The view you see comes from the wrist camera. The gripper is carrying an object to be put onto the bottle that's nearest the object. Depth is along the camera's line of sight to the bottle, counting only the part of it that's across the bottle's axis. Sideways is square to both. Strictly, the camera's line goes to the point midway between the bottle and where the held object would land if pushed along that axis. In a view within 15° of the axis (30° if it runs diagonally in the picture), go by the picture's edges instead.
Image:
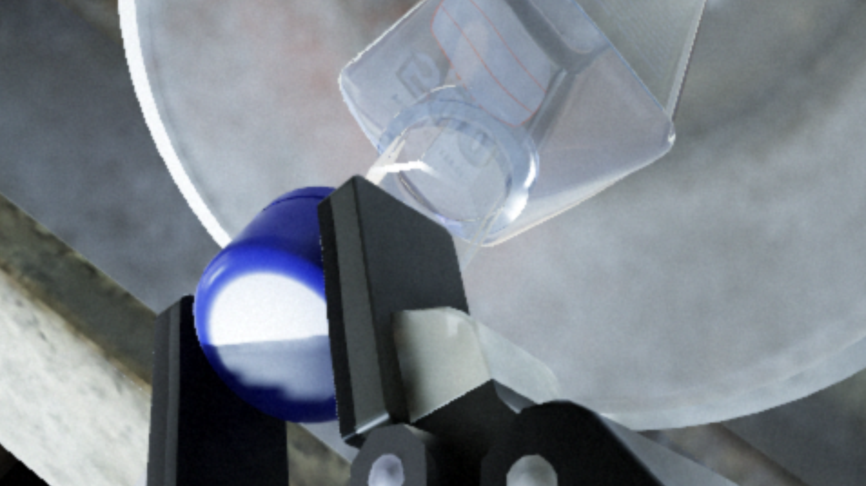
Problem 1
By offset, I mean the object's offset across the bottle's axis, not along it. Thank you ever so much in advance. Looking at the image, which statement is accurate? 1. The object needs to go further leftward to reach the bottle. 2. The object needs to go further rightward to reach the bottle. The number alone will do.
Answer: 2
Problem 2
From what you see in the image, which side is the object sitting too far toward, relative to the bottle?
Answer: The left
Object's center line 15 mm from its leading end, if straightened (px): [291, 329]
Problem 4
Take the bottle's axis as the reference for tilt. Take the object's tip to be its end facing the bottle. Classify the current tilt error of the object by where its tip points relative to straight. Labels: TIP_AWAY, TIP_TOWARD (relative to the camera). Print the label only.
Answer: TIP_AWAY
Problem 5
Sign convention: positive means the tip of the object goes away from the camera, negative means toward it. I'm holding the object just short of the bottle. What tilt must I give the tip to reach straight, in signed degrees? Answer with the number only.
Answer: -9
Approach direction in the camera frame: [0.48, -0.45, 0.75]
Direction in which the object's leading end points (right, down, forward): [0.43, -0.33, 0.84]
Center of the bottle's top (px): [415, 221]
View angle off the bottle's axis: 38 deg
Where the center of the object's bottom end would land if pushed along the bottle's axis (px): [387, 199]
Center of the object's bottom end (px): [332, 274]
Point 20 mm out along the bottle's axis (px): [375, 281]
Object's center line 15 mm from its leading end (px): [297, 318]
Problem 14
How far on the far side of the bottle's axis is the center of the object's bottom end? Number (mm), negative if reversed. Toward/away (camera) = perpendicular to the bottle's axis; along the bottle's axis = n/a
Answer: -0.4
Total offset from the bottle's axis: 6.6 mm
